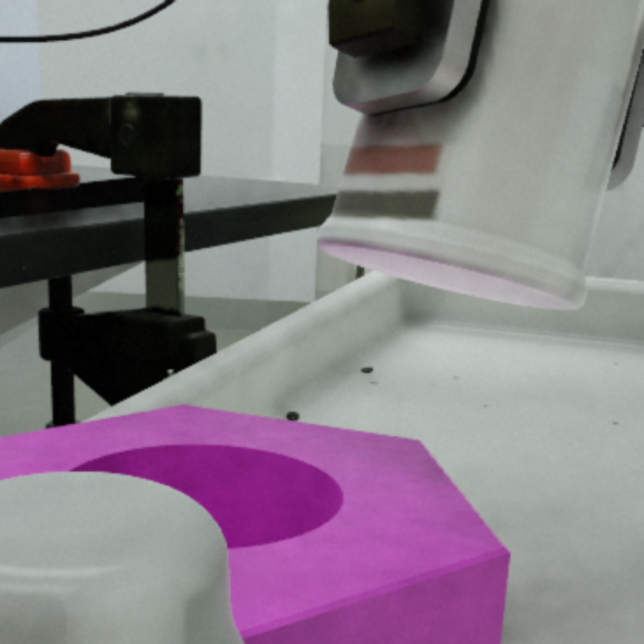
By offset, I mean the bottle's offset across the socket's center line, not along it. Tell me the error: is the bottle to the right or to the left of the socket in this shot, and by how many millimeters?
To the right, 39.2 millimeters

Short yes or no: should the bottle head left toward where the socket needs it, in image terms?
Yes

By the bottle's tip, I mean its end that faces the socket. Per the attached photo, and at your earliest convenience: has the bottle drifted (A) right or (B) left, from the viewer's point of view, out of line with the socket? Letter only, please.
A

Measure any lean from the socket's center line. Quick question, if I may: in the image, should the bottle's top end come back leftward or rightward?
It should come back 12° leftward.

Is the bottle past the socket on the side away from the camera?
Yes

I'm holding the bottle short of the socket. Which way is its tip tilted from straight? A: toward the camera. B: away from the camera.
A

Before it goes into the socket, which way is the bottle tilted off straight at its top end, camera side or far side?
Far side

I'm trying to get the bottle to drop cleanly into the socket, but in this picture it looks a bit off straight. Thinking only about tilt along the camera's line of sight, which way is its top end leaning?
Away from the camera
